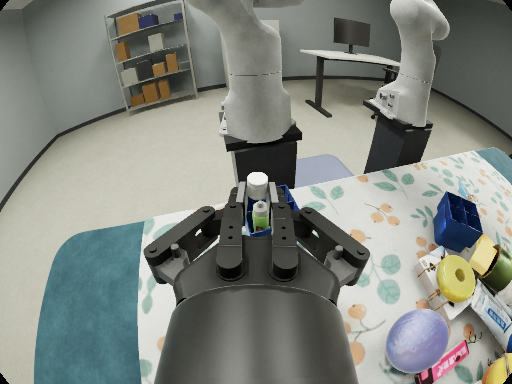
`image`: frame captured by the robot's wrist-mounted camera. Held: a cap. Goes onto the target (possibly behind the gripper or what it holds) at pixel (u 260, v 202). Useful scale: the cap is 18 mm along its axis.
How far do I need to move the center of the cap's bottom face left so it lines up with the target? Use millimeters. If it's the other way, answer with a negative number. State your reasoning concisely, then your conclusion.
Lower end at [257, 193], target at [260, 202]
Gap along the axis ≈ 16.0 mm
Pushed straight on, it lands at [258, 205]
Its miss has a component of 2.3 px left
Scale that way ≈ 1.04 px/mm
Offset = 2.3 / 1.04 = 2.2 mm
Final answer: -2.2
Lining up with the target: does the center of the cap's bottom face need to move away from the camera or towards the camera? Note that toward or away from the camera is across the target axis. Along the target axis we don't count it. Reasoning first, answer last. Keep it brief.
Lower end at [257, 193], target at [260, 202]
Gap along the axis ≈ 16.0 mm
Pushed straight on, it lands at [258, 205]
Its miss has a component of 3.5 px towards the camera
Scale that way ≈ 0.74 px/mm
Offset = 3.5 / 0.74 = 4.7 mm
Final answer: Away
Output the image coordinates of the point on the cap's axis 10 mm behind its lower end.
[257, 185]
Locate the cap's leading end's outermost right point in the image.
[267, 193]
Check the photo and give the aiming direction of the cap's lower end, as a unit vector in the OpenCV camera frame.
[-0.01, 0.73, 0.69]
